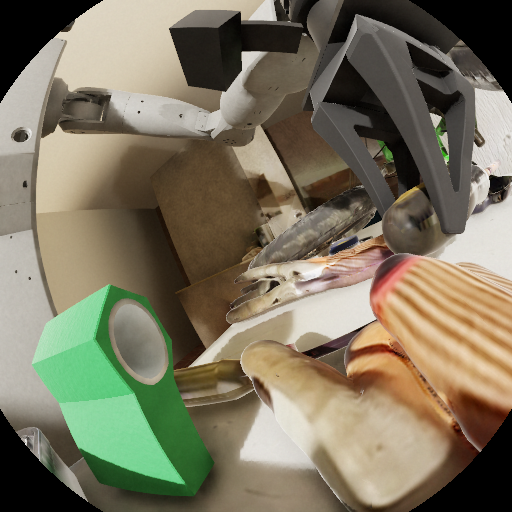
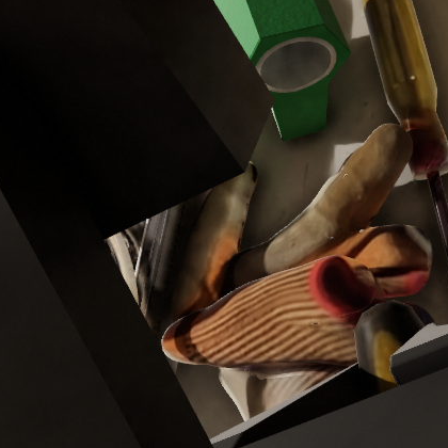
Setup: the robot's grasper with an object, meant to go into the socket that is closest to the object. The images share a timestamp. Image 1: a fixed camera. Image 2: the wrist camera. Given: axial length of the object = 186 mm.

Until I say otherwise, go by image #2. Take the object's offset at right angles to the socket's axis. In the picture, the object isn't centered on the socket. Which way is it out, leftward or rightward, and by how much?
Leftward, 3.6 mm

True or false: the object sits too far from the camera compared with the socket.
True

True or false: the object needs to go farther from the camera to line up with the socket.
False

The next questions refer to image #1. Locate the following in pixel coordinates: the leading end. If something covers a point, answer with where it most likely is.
(392, 240)

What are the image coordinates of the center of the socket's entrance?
(141, 340)

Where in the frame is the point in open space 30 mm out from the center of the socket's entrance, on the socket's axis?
(210, 313)

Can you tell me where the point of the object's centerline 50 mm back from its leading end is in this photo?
(449, 201)

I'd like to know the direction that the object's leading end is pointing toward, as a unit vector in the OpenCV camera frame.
[-0.91, 0.42, -0.06]

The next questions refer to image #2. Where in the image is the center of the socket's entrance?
(296, 66)

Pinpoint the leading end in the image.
(376, 304)

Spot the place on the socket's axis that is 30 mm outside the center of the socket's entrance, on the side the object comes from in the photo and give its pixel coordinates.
(320, 128)

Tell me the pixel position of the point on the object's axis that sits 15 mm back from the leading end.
(393, 346)

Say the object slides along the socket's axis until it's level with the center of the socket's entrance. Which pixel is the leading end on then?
(291, 77)

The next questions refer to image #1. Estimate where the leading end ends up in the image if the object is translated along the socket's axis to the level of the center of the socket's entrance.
(142, 356)
